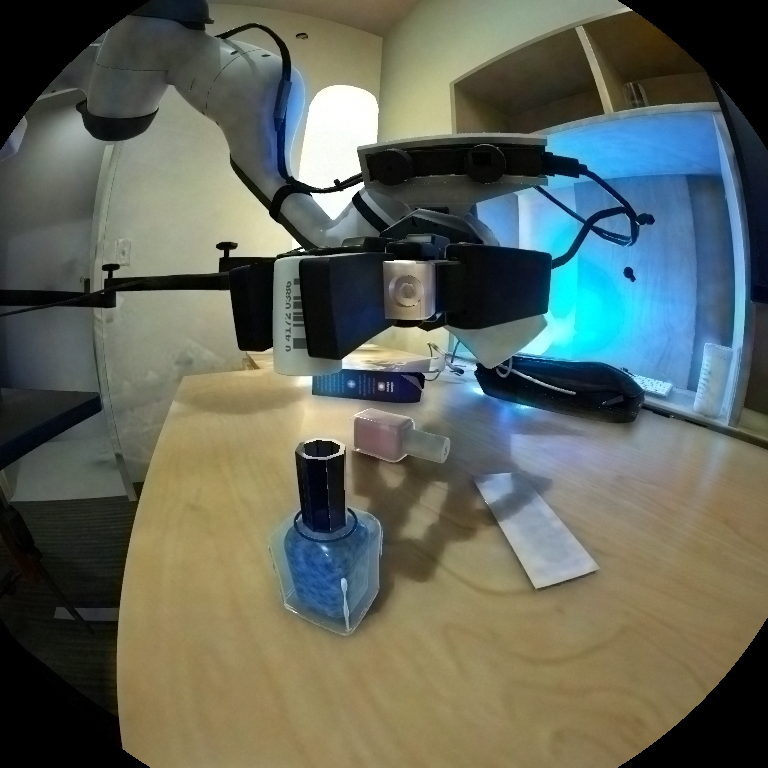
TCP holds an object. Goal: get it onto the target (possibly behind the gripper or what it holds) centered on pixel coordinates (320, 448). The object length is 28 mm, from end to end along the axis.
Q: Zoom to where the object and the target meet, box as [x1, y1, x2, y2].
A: [210, 330, 360, 480]
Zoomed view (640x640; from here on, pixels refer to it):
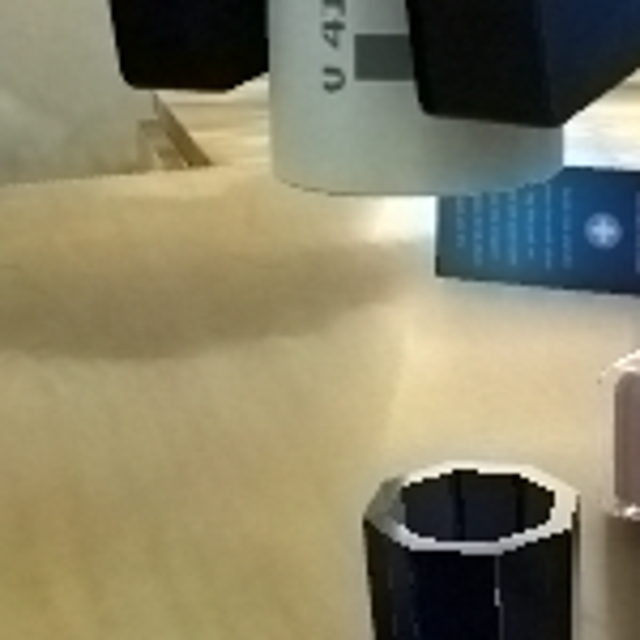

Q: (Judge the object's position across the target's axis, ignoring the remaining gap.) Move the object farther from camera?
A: No

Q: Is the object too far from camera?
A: Yes

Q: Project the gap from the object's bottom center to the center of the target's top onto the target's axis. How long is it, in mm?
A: 20.1 mm

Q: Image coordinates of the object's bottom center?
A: (418, 167)

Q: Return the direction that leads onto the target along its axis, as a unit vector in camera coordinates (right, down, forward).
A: [-0.03, 0.97, 0.24]

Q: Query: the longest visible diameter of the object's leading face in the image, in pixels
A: 294 px

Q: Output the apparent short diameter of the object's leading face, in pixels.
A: 59 px

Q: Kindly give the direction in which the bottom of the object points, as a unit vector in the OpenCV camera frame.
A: [-0.03, 0.97, 0.24]

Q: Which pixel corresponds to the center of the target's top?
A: (472, 504)

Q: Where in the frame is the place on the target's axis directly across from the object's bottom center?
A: (462, 181)

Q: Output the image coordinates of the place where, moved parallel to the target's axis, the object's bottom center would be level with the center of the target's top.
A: (429, 475)

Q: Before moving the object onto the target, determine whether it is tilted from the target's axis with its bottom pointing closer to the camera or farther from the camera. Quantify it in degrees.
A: Farther, 1°
